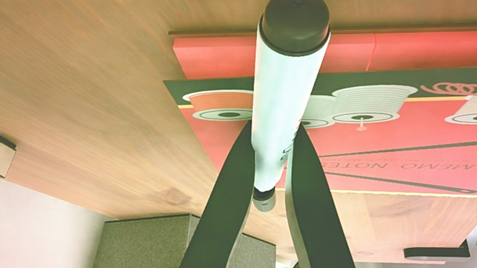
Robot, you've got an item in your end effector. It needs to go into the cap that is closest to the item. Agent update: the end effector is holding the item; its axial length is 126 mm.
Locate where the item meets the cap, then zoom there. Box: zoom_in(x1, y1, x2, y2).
zoom_in(210, 120, 310, 220)
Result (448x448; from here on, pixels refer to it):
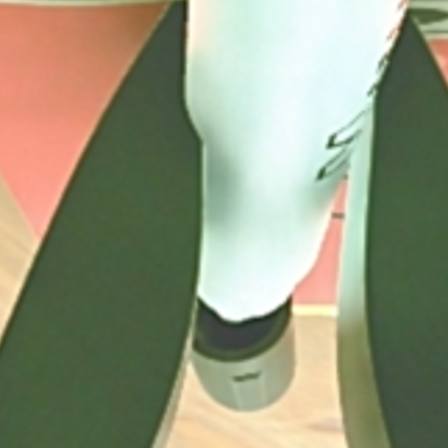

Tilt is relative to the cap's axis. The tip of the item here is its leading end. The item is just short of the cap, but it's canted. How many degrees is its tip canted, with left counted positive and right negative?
+7°

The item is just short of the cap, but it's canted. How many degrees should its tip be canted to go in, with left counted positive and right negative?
-7°

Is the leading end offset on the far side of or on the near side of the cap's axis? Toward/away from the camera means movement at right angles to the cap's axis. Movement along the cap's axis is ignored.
Near side

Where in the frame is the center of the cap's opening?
(231, 301)

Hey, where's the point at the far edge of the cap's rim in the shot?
(220, 254)

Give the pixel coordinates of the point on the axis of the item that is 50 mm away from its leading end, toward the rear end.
(265, 153)

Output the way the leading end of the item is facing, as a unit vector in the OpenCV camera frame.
[0.01, 0.43, 0.90]

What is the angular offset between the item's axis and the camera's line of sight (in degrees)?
16°

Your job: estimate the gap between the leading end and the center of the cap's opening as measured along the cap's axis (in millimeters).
3.9 mm

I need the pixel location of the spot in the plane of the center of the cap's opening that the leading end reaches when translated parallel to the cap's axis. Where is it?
(235, 316)
